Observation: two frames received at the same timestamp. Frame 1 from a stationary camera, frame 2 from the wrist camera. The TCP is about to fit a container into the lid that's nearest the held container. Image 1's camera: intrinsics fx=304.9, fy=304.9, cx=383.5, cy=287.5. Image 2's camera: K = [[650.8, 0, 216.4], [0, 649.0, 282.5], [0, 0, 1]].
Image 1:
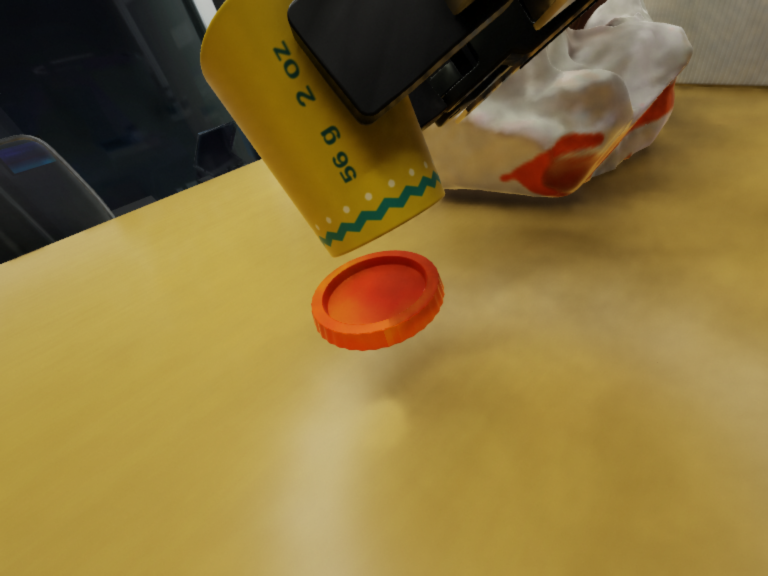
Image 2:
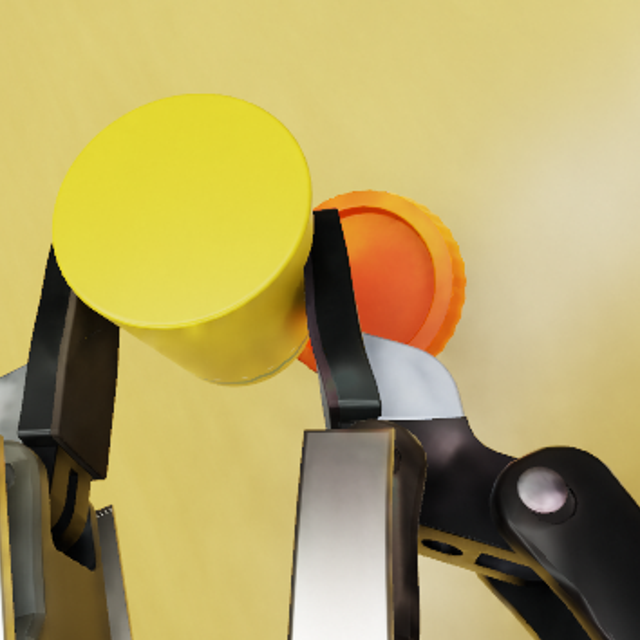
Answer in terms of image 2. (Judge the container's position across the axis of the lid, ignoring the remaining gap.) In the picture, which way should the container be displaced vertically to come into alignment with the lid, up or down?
Up
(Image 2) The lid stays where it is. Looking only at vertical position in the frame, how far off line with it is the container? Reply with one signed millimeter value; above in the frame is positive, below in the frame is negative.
-13.8 mm
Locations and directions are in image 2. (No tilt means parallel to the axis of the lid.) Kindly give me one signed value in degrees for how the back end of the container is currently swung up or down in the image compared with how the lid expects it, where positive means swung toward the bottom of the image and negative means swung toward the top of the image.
-18.8°
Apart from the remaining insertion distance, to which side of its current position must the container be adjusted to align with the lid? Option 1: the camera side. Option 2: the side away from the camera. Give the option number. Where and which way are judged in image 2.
1
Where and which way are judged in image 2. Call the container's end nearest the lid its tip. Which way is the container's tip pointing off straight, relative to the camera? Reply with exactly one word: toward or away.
away
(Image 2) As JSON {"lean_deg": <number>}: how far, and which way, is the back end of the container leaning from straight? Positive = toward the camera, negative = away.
{"lean_deg": 16.5}
